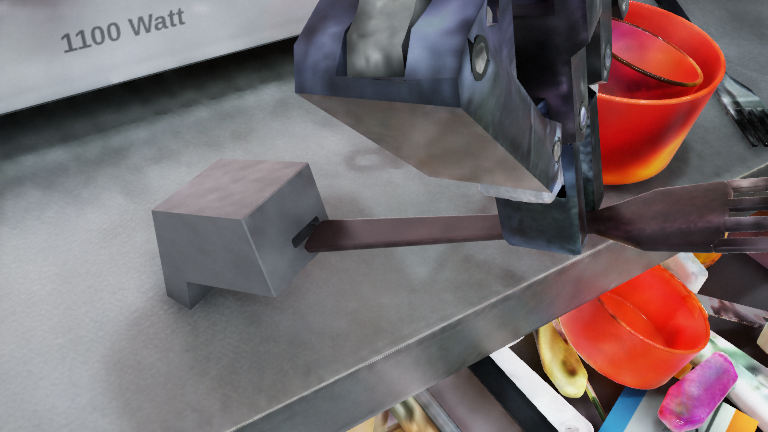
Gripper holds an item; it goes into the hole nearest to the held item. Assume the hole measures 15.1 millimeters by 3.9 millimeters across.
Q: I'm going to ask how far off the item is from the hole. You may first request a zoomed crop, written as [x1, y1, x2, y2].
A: [230, 130, 450, 350]
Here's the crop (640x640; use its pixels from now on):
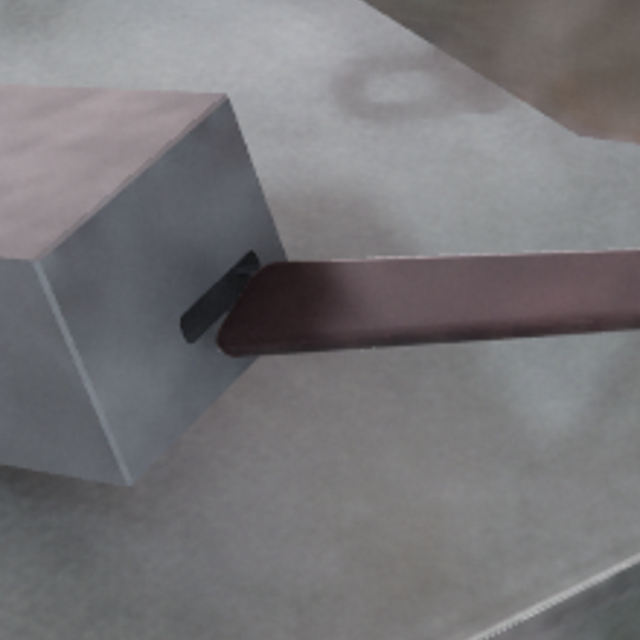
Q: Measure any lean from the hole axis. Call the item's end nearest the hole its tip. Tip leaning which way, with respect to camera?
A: Away from the camera.
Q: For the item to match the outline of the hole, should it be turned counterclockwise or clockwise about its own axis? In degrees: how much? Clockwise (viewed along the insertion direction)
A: Clockwise, 12°
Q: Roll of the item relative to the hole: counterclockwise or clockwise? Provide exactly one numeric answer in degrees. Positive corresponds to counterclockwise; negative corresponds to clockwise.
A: +12
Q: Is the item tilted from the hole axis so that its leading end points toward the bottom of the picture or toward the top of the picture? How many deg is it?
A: Down, 7°
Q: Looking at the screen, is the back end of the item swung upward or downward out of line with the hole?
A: upward
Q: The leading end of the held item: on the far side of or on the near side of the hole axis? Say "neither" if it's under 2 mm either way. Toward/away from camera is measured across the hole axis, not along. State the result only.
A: neither
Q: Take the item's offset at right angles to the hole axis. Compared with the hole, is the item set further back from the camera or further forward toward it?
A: Further forward
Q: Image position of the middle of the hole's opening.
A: (221, 296)
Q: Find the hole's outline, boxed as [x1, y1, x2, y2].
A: [177, 246, 264, 348]
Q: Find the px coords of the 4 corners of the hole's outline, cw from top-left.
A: (177, 319), (253, 246), (264, 274), (188, 348)
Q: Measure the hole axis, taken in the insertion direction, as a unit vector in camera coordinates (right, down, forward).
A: [-0.81, -0.07, 0.58]
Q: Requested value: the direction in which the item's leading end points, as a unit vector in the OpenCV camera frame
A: [-0.80, 0.06, 0.60]
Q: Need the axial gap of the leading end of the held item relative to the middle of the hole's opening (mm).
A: 3.7 mm
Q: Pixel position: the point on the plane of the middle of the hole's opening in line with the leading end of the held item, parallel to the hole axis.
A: (212, 307)
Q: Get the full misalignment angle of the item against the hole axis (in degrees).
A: 8°
